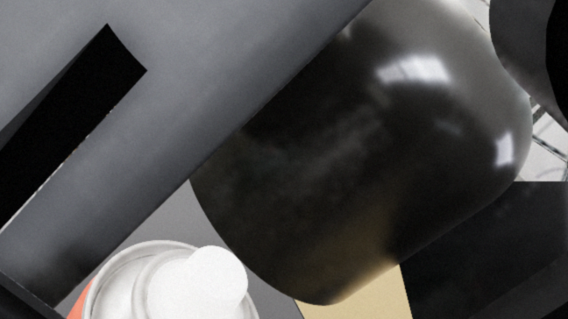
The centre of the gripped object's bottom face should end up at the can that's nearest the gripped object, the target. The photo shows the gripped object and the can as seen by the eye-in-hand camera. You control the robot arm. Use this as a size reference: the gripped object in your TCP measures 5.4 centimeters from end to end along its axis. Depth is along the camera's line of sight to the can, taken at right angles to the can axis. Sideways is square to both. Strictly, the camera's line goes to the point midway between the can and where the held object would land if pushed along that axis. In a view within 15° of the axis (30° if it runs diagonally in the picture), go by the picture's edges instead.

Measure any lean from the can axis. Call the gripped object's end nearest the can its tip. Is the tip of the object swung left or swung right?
It's swung left.

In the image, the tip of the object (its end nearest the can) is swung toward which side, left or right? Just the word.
left

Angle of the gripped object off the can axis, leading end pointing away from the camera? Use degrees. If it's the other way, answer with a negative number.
-6

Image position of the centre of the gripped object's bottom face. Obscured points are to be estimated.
[278, 188]

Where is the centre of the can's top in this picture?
[220, 272]

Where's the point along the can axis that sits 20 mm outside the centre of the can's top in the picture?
[260, 222]

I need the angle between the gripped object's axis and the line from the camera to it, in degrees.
60°

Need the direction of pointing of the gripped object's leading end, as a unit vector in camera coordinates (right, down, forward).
[-0.67, 0.63, 0.38]

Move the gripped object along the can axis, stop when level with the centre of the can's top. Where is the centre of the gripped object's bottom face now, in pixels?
[215, 267]

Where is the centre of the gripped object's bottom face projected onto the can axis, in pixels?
[283, 193]
